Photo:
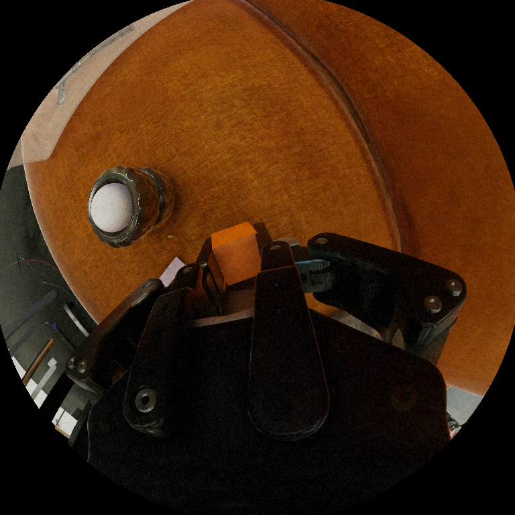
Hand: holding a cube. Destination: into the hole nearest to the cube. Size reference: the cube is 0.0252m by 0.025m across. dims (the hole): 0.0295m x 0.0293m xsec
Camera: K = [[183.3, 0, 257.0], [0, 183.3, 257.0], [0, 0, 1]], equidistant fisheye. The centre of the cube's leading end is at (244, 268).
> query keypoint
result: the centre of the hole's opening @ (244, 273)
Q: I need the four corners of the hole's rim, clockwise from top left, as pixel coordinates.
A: (223, 261), (263, 258), (269, 287), (221, 291)

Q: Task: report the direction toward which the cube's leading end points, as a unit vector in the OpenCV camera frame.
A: [0.25, 0.85, 0.47]

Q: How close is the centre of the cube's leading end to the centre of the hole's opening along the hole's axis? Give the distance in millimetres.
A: 5.8 mm

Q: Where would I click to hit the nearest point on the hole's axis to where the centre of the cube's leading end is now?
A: (243, 267)

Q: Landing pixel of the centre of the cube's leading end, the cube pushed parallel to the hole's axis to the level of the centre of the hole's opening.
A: (244, 275)

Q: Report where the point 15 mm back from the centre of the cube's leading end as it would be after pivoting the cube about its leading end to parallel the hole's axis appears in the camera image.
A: (242, 249)

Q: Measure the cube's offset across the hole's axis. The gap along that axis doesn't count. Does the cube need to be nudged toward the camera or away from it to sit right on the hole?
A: Away from it

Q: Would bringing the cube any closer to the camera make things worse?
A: Yes

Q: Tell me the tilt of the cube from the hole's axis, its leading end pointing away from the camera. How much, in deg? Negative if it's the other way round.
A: -10

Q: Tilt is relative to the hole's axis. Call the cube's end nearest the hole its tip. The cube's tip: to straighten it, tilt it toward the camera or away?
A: Away, by 10°.

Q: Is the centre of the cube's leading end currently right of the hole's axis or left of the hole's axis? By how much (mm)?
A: Right, 0.3 mm

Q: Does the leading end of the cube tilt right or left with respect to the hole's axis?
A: Right

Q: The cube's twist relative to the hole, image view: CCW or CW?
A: CCW

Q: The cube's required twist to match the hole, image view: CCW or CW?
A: CW

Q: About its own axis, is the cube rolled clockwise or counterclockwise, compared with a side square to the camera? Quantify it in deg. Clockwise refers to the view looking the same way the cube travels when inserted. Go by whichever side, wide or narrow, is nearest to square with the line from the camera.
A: Counterclockwise, 1 deg
